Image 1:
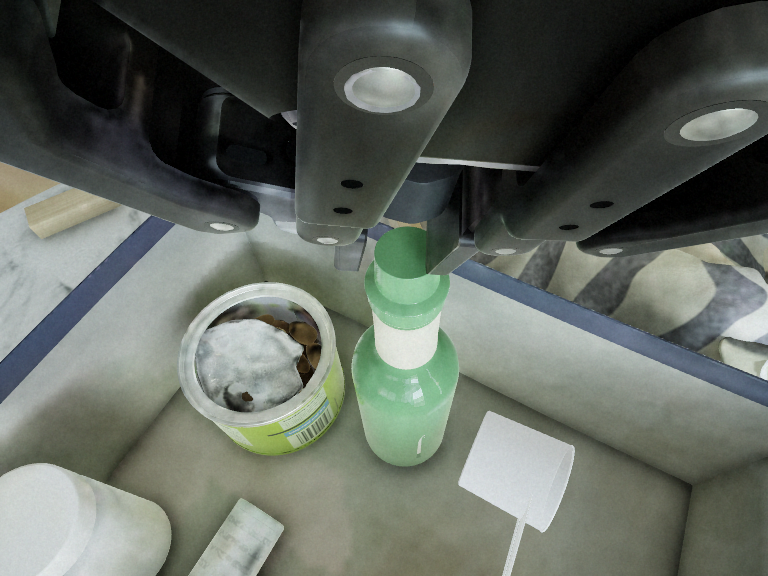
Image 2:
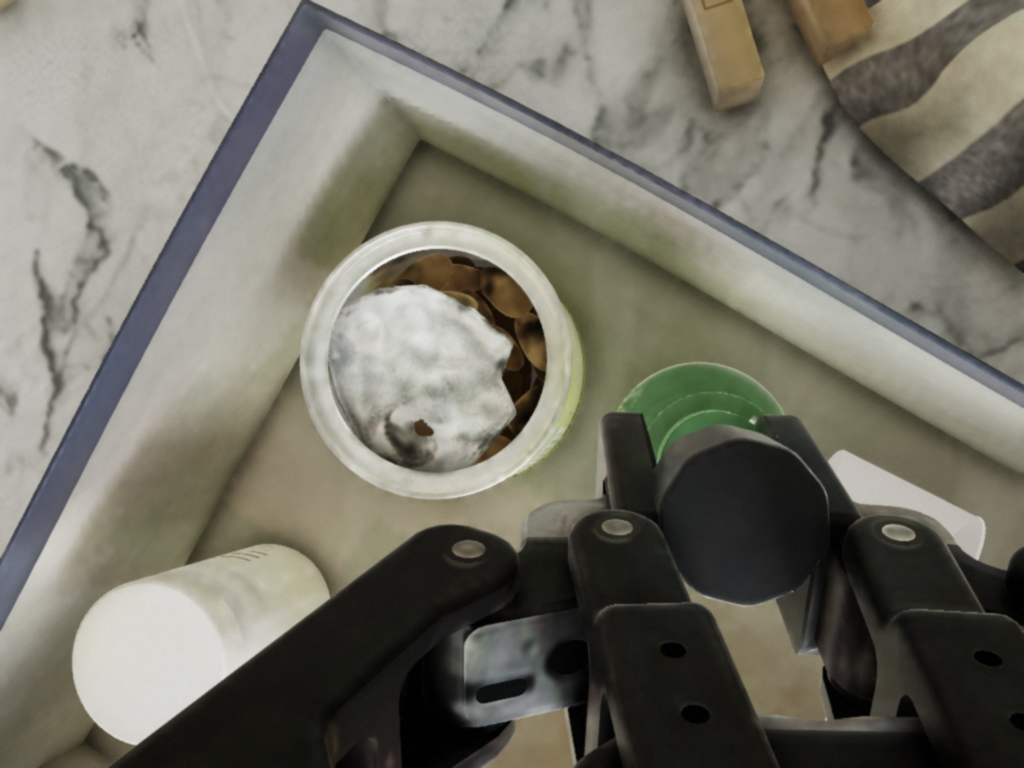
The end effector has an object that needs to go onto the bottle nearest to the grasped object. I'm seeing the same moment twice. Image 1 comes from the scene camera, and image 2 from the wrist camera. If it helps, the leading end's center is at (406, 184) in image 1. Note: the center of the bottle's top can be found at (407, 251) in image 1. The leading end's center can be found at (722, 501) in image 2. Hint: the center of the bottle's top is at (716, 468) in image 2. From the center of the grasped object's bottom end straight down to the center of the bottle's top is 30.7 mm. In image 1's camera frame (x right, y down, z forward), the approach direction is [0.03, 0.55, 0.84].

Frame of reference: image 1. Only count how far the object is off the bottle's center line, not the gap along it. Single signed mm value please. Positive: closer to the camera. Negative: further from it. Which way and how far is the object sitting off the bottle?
3.5
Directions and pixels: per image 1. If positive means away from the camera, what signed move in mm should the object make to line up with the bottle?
+3.5 mm
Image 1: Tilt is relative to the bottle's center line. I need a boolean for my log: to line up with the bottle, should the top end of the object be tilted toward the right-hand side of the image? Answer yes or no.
no
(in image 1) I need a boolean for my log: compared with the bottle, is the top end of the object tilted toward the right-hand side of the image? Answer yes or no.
yes
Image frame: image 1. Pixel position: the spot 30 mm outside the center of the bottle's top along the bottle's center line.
(408, 176)
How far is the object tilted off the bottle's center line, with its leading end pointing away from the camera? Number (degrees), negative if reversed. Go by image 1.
8
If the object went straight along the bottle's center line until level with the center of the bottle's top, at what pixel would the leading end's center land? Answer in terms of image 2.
(712, 488)
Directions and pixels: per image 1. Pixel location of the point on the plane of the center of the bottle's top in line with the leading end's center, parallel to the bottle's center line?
(405, 260)
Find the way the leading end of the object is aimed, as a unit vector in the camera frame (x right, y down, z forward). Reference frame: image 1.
[-0.10, 0.42, 0.90]
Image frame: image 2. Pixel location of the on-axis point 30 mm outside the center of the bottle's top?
(727, 477)
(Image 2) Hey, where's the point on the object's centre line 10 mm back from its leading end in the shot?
(736, 517)
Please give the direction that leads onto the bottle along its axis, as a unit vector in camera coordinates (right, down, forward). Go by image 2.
[0.15, 0.04, 0.99]
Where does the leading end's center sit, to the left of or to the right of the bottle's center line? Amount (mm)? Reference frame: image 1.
0.5 mm left
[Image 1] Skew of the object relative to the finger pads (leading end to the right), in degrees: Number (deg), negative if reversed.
1
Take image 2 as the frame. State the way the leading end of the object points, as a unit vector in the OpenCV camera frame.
[0.02, -0.10, 0.99]
